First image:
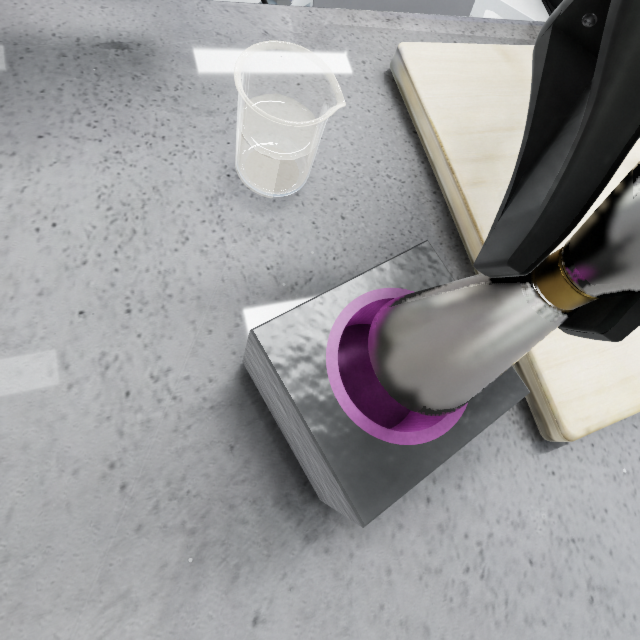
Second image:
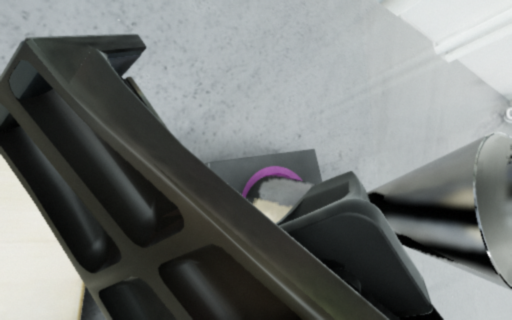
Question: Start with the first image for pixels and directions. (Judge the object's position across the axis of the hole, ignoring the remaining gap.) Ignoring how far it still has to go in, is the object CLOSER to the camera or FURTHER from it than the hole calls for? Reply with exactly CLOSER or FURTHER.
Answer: FURTHER
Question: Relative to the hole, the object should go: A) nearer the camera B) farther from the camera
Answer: A
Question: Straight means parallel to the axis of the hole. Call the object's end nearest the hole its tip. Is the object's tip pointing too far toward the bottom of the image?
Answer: Yes
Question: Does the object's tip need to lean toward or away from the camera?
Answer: It needs to lean away from the camera.
